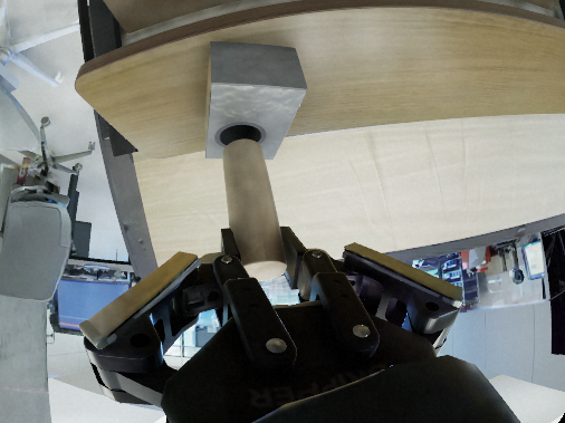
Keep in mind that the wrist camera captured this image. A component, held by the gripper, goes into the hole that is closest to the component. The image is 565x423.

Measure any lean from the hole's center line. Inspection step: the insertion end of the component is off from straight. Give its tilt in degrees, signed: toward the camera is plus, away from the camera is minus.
-16°
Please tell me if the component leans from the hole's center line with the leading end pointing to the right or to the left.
left
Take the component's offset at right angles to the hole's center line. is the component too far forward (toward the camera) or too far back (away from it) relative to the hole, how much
too far back, 3 mm
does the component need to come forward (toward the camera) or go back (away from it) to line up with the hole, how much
forward, 3 mm
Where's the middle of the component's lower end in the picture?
[242, 153]
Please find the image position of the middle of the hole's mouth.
[240, 137]
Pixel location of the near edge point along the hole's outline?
[239, 124]
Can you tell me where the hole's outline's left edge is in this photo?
[219, 138]
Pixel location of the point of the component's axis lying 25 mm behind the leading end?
[247, 180]
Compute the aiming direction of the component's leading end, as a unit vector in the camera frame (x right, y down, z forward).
[-0.05, -0.79, 0.61]
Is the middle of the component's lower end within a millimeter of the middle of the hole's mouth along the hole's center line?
no
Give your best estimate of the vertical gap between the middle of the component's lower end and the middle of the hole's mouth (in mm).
13
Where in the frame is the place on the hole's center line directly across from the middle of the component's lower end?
[241, 151]
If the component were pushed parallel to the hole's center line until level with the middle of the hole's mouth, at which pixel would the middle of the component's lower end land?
[241, 138]
